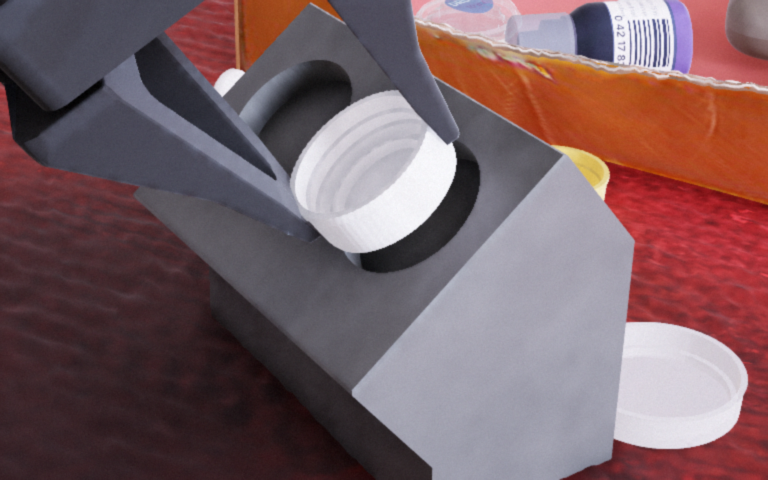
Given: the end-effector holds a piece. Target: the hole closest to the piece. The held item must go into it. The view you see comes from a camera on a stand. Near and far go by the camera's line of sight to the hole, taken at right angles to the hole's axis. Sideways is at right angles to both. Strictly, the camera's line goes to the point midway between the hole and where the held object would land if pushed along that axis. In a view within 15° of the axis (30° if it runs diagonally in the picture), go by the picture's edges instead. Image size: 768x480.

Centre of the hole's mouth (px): [408, 203]
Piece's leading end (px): [392, 194]
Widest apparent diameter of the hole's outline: 163 px
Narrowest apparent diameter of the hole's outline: 107 px
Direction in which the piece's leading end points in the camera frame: [0.55, 0.61, 0.58]
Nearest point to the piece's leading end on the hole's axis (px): [401, 196]
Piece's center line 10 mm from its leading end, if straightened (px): [368, 167]

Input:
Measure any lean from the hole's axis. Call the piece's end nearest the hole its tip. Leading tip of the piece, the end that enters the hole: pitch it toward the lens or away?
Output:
Away

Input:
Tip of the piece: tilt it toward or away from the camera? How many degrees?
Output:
Away, 6°

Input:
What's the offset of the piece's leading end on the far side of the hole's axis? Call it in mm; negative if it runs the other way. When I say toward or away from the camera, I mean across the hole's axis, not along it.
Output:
2

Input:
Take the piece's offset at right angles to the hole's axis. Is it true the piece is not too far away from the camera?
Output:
No
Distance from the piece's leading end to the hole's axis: 3 mm
